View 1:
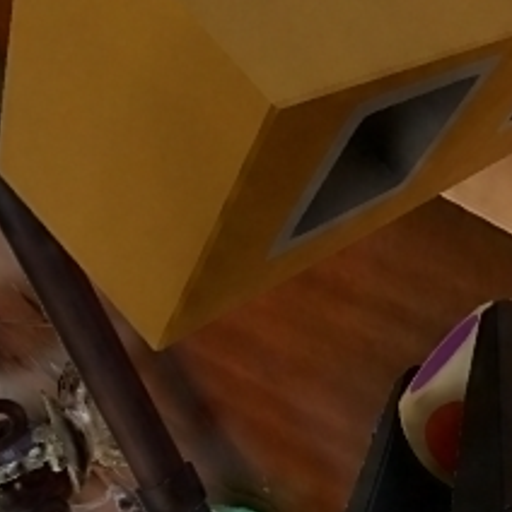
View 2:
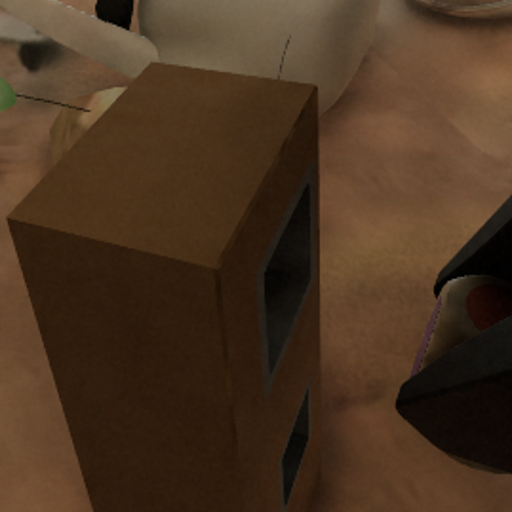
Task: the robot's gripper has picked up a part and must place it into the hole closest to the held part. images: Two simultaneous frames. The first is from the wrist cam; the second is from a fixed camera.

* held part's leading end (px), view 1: (443, 352)
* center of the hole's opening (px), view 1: (385, 156)
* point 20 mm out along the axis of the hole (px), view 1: (478, 259)
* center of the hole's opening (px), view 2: (290, 276)
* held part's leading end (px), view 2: (424, 341)
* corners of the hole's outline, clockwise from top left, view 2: (309, 178), (311, 277), (269, 378), (263, 274)
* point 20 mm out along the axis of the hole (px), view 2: (397, 301)
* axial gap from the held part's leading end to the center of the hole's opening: 26.5 mm
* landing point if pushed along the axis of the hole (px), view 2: (267, 301)
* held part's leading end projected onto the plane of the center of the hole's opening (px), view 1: (325, 220)

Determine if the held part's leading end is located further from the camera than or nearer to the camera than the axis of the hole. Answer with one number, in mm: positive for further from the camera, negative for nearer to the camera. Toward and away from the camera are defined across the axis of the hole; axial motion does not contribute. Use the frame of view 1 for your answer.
4.3

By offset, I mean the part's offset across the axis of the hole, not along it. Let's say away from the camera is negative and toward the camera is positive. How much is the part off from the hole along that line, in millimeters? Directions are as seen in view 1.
-4.3 mm

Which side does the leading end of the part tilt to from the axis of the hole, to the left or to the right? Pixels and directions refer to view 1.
left

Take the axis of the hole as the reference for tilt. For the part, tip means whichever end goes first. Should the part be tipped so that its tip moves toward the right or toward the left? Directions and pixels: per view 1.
Its tip should move toward the right.

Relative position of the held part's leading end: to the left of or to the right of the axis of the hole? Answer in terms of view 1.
left

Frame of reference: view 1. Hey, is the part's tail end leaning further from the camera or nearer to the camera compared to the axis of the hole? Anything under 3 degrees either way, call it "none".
further

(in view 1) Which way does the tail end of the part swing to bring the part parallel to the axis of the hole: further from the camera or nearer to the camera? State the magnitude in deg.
nearer, 10.2 degrees

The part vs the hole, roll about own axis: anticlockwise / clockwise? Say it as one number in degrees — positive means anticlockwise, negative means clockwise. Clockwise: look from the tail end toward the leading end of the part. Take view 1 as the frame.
-10.0

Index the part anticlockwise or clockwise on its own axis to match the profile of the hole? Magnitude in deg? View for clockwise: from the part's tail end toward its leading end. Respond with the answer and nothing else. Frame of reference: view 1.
anticlockwise, 10.0 degrees

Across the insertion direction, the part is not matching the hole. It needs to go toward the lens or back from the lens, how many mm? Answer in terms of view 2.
Back from the lens, 12.5 mm.

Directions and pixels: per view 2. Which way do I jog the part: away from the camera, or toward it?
away

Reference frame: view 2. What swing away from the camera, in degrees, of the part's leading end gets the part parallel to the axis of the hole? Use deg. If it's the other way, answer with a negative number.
7.4
